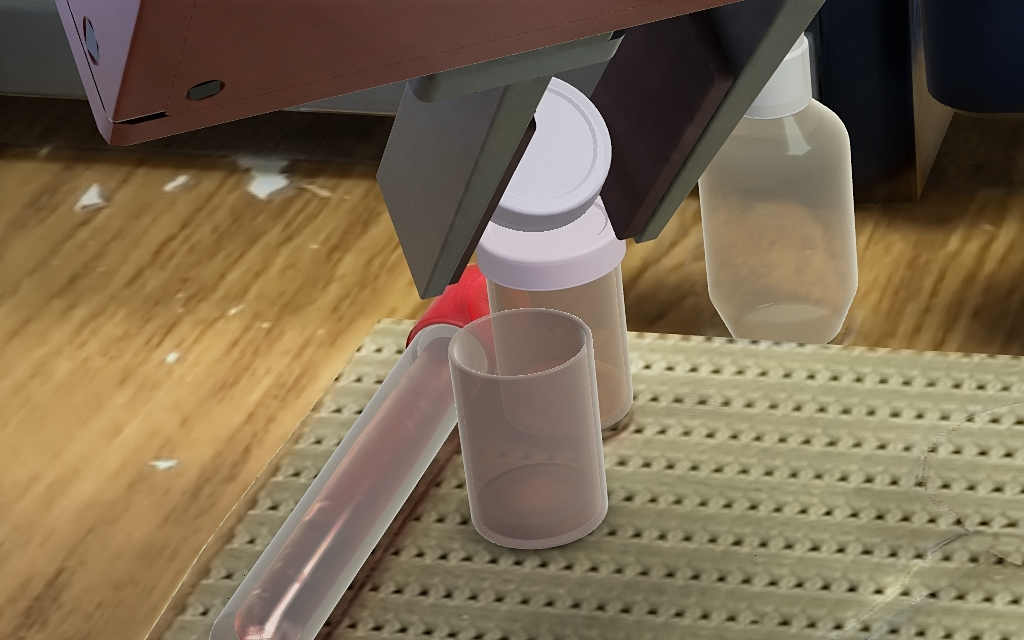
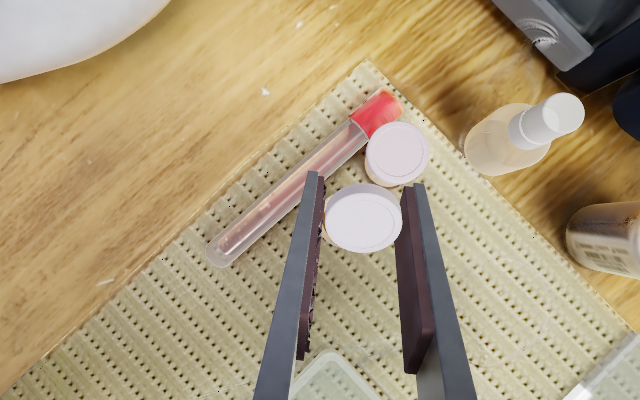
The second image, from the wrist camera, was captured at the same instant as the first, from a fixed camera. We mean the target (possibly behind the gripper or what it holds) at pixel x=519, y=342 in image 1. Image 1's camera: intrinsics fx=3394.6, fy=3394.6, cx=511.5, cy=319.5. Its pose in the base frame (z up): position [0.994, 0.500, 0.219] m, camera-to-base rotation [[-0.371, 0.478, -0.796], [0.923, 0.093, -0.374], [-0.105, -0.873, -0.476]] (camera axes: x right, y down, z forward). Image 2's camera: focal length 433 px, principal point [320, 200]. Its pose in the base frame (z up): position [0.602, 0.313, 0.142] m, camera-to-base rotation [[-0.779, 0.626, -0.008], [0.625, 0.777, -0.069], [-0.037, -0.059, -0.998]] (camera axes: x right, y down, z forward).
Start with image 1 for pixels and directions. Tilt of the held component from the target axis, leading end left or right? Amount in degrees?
15 degrees left
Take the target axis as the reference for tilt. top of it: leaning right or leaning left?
right
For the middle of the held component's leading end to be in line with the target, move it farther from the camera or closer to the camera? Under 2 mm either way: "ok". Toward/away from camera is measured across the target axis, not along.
closer
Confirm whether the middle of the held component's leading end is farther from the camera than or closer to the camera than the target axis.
farther
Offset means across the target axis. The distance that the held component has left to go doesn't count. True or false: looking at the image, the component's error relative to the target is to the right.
True
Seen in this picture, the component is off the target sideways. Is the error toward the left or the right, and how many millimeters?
Toward the right, 3.8 mm
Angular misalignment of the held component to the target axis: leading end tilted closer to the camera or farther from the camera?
farther
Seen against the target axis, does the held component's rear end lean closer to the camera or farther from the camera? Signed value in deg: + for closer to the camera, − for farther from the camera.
37
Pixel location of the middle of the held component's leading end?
[524, 159]
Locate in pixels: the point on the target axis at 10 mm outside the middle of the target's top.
[512, 282]
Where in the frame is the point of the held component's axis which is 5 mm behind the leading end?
[531, 143]
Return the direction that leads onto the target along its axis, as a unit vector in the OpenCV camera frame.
[0.10, 0.87, 0.48]
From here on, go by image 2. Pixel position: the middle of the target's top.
[345, 219]
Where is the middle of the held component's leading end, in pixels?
[362, 213]
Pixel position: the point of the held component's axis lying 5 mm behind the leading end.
[363, 224]
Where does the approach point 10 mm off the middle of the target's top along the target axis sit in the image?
[345, 219]
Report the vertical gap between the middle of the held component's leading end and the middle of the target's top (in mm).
27.7
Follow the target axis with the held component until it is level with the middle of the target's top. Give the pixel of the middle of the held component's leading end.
[358, 215]
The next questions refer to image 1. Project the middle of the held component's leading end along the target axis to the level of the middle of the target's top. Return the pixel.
[544, 327]
